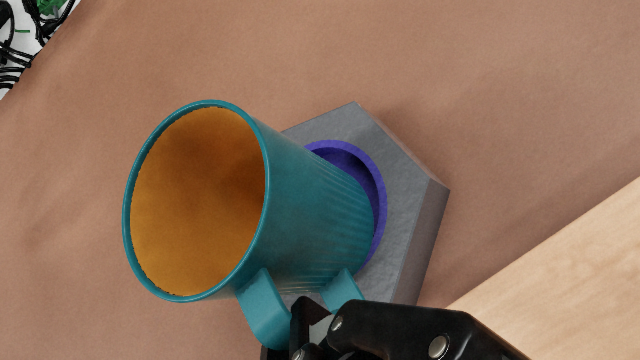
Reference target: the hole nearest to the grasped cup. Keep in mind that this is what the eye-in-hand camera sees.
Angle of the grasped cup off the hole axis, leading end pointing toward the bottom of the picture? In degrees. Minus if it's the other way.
0

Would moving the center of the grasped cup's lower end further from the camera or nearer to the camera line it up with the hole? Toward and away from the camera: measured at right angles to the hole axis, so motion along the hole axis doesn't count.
Further

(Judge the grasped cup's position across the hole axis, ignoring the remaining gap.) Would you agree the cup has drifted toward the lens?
Yes

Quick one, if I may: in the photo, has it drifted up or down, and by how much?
Down, 9.2 mm

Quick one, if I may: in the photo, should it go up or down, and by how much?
Up, 9.2 mm

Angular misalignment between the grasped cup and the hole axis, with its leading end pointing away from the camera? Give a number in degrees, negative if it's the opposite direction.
0

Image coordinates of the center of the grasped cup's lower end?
(319, 229)

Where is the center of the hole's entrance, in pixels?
(318, 211)

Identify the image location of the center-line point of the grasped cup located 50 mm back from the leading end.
(262, 215)

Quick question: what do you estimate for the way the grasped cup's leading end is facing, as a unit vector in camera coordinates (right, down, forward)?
[0.53, 0.21, 0.82]

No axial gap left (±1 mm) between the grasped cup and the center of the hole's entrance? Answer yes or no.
Yes

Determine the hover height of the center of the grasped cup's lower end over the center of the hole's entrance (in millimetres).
0.2 mm

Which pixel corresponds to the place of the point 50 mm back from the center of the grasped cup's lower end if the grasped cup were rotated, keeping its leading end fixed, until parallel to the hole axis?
(262, 214)

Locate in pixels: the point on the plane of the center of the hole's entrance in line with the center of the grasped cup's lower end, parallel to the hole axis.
(319, 229)

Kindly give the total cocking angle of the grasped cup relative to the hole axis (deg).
0 degrees
